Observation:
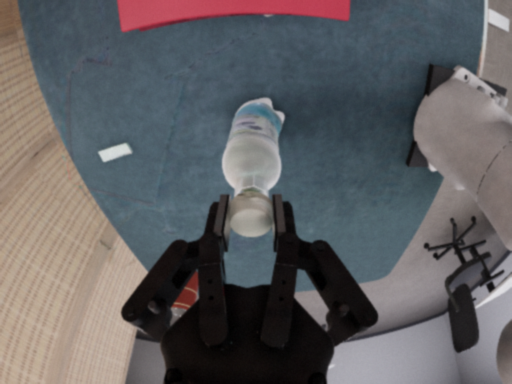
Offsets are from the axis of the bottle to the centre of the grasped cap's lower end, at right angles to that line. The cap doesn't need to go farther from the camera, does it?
No, it doesn't.
